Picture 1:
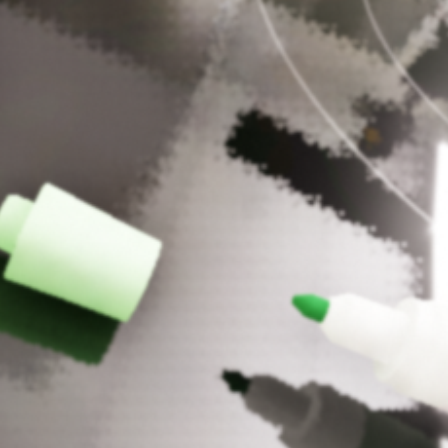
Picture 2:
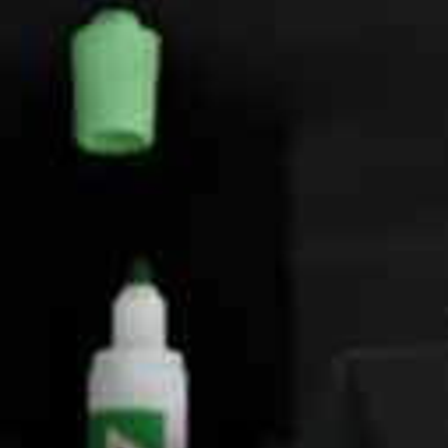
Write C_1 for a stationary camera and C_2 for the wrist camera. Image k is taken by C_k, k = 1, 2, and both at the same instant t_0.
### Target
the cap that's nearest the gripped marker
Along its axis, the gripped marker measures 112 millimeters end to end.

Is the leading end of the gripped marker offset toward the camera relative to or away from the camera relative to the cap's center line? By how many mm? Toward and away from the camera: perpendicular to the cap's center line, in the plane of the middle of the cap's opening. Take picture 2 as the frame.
toward, 6.3 mm

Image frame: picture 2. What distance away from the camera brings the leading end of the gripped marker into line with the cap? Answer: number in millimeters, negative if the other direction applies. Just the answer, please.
+6.3

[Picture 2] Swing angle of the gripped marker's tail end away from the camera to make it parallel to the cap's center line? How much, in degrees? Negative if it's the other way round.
+5.3

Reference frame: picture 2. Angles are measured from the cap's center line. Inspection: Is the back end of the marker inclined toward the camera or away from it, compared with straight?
The back end is inclined 5.3° toward the camera.

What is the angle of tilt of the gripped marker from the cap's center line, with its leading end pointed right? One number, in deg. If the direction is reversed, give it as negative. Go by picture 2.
+0.6

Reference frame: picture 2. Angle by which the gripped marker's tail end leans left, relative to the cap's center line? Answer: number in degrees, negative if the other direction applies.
+0.6

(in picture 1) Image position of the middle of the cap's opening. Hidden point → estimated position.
(143, 281)

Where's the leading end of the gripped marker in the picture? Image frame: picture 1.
(292, 299)

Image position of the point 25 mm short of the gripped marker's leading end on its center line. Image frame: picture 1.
(426, 350)

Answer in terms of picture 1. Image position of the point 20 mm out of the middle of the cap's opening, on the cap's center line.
(244, 327)

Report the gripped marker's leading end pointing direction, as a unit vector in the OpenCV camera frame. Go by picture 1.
[-0.93, -0.36, 0.05]

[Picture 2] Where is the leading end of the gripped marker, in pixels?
(139, 257)

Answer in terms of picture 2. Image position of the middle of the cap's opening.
(114, 141)

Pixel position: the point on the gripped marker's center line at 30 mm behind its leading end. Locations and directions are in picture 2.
(137, 413)

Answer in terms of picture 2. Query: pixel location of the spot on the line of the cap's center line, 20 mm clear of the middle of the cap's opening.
(112, 236)

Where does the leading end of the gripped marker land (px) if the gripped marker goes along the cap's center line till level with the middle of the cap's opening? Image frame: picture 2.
(140, 132)

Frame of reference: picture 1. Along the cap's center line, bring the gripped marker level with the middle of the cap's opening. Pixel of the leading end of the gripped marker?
(162, 240)

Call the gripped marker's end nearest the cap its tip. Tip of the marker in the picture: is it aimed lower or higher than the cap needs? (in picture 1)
lower
